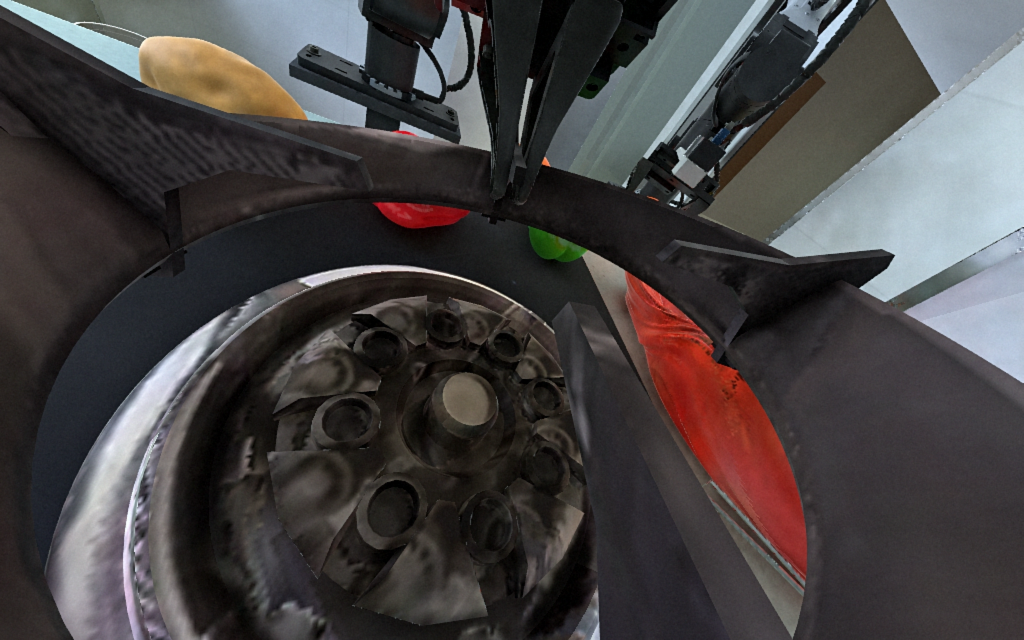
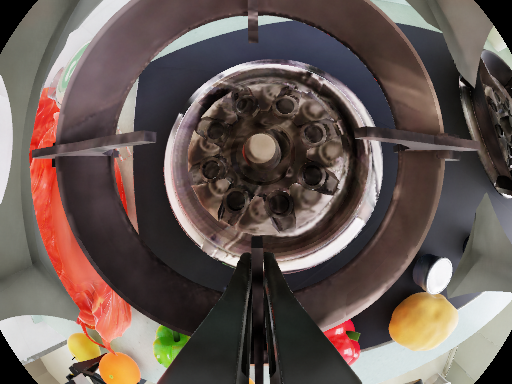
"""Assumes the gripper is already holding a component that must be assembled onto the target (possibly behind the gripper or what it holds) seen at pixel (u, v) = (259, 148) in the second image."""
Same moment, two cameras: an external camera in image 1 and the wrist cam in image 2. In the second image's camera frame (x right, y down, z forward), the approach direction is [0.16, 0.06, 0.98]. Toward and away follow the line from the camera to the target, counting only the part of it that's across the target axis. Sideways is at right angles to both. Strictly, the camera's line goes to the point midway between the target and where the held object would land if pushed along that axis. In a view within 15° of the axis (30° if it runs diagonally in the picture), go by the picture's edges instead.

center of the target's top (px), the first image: (470,397)
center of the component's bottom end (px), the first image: (498,328)
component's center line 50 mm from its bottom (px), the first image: (540,201)
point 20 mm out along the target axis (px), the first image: (486,375)
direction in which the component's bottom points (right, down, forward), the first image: [-0.27, 0.76, 0.59]
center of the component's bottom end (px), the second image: (255,144)
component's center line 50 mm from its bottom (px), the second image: (254,125)
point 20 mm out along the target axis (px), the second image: (255,140)
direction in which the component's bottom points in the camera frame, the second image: [0.00, -0.09, 1.00]
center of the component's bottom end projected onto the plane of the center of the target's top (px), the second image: (263,158)
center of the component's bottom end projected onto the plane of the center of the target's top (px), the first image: (466,378)
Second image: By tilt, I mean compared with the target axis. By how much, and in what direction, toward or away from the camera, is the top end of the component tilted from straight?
12° toward the camera
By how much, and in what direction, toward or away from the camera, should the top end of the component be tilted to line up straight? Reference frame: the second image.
12° away from the camera
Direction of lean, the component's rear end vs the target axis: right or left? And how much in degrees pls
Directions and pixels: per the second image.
right, 4°
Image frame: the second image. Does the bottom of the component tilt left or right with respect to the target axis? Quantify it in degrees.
left, 4°
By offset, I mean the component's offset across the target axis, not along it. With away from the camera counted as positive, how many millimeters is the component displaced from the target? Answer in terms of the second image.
-9.4 mm
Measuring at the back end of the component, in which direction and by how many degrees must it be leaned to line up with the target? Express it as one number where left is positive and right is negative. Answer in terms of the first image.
-12°
